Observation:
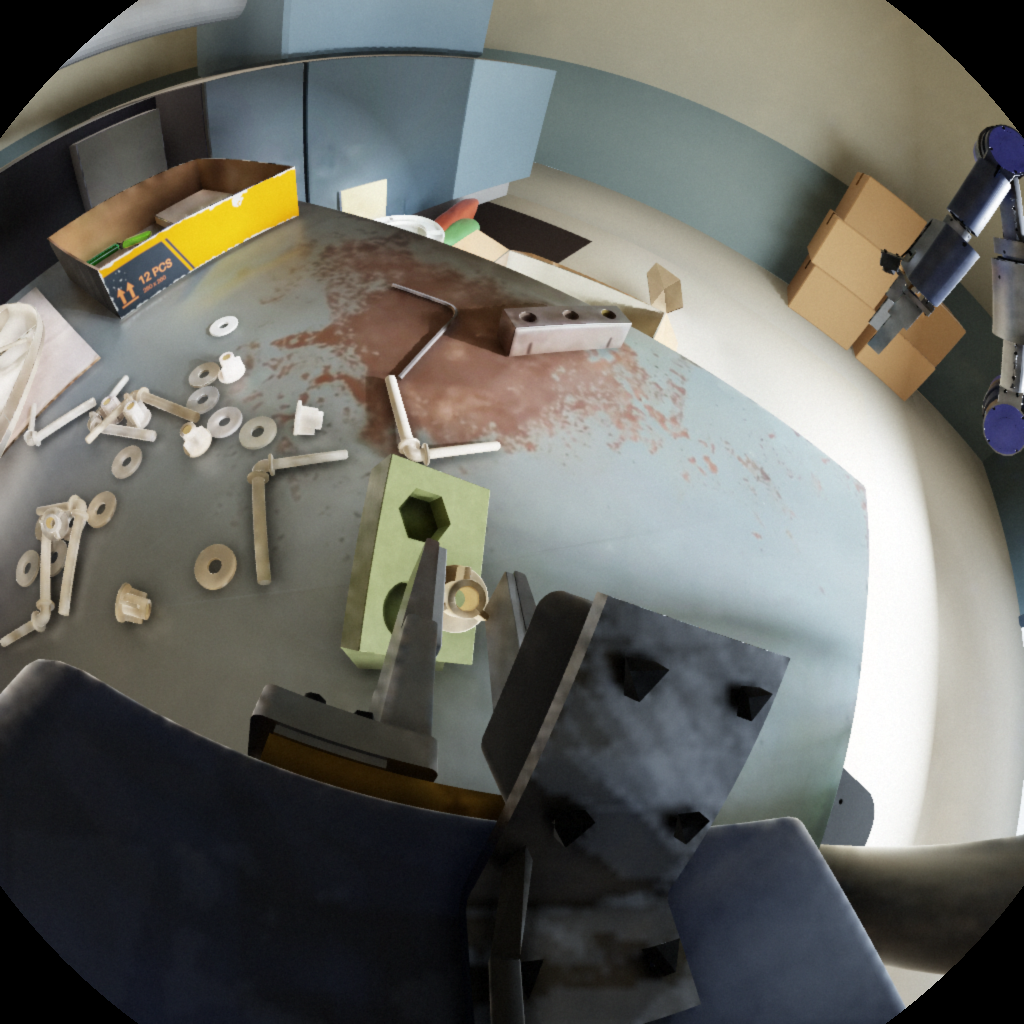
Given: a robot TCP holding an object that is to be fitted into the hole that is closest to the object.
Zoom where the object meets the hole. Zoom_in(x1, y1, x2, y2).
zoom_in(350, 490, 530, 670)
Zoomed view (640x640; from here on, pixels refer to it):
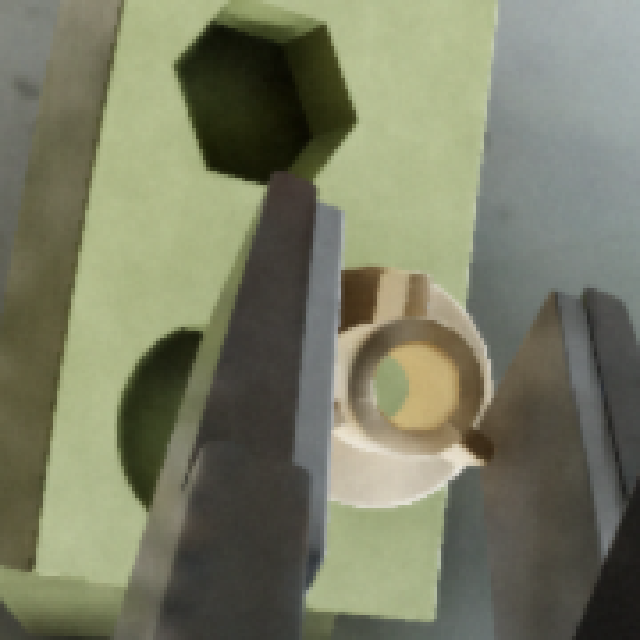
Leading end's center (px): (370, 387)
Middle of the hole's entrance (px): (220, 432)
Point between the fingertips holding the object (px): (413, 321)
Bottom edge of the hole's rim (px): (229, 545)
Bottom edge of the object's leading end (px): (379, 506)
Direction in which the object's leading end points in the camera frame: [-0.34, 0.19, 0.92]
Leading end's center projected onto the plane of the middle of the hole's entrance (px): (259, 396)
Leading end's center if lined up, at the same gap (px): (329, 429)

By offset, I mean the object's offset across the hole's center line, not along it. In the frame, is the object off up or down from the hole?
up

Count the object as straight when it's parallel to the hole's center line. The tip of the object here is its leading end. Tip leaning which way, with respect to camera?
Away from the camera.

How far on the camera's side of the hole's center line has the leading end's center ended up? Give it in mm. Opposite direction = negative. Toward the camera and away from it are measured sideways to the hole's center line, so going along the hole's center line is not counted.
-5.1

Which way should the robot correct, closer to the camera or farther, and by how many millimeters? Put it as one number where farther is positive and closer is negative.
-5.1 mm
